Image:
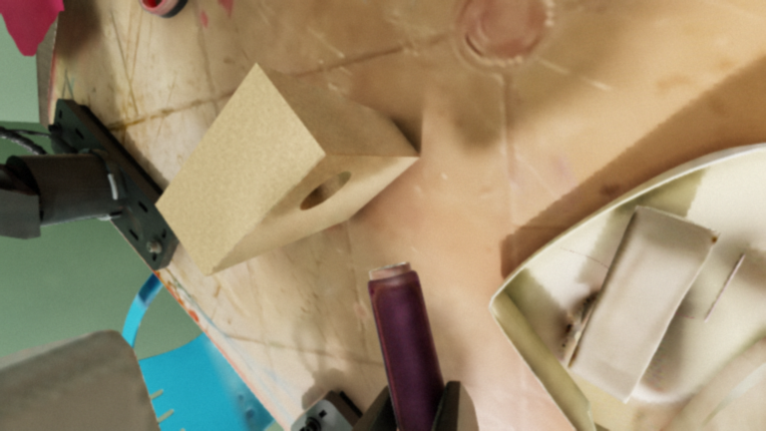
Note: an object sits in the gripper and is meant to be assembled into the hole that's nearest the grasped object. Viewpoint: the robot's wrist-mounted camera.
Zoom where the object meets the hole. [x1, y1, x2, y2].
[270, 71, 630, 431]
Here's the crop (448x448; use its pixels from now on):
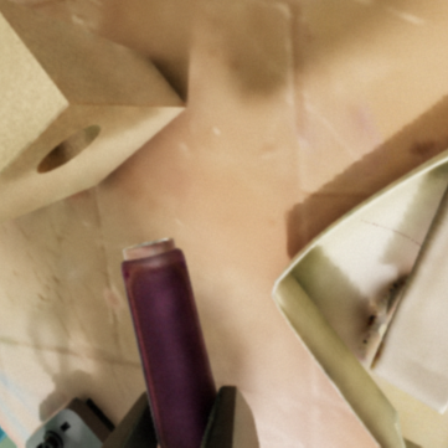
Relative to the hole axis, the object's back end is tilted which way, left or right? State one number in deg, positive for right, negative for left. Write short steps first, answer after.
Leading end at (148, 243)
50 mm back along its center line: (186, 411)
If it were straight, that would be at (250, 379)
The difference has a component of 70.9 px left
At about 3.45 px/mm, that's 70.9 / 3.45 = 20.6 mm
Its back end leans asin(20.6 / 50) = 24° that way, so its leading end points right
Answer: -24
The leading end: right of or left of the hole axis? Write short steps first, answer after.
Leading end at (148, 243), hole at (69, 149)
Gap along the axis ≈ 38.0 mm
Pushed straight in, it lands at (75, 145)
Its miss has a component of 6.4 px right
Scale that way ≈ 3.2 px/mm
Offset = 6.4 / 3.2 = 2.0 mm
Answer: Right
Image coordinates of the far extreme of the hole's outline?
(75, 156)
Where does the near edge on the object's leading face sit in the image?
(149, 244)
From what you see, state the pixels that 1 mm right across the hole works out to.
3.2
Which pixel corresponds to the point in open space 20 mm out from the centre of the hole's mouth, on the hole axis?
(107, 200)
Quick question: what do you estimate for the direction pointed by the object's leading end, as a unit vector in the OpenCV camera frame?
[-0.22, -0.97, 0.10]
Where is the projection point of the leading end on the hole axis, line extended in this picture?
(143, 247)
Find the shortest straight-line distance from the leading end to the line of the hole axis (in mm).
2.0 mm
